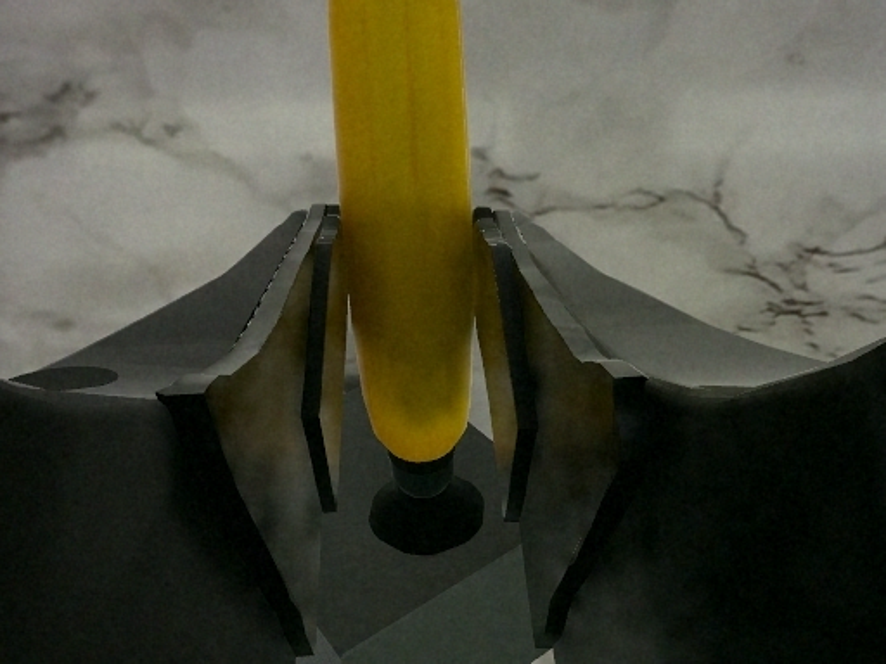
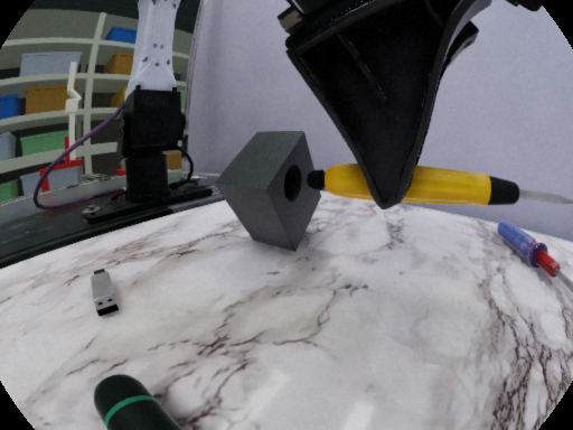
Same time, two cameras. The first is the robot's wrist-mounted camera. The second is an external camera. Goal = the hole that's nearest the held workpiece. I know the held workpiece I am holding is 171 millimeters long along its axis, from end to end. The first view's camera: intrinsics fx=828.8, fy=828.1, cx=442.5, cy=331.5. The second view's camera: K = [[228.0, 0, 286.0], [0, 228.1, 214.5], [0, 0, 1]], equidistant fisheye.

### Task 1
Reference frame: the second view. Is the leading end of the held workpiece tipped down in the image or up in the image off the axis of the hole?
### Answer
Down
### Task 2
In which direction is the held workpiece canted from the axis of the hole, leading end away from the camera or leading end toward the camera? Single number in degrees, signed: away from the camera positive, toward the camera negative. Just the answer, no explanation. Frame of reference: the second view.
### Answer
2
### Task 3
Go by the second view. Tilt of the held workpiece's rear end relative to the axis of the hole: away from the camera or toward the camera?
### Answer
Toward
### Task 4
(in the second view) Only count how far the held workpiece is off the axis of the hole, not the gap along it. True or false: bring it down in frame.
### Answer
True
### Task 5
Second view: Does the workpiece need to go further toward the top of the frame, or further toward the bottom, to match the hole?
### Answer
Further toward the bottom
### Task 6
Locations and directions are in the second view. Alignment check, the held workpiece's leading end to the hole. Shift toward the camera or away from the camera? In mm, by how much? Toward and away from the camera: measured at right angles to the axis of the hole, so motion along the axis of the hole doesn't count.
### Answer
Away, 1 mm
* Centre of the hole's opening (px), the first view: (426, 510)
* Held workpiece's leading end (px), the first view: (423, 482)
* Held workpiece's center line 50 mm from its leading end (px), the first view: (410, 264)
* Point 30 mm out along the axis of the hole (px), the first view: (417, 391)
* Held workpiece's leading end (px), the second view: (308, 179)
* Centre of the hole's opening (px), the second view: (293, 183)
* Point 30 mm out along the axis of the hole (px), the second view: (339, 188)
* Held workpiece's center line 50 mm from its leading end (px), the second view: (392, 182)
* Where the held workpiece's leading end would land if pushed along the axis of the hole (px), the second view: (293, 178)
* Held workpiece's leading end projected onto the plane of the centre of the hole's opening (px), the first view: (426, 521)
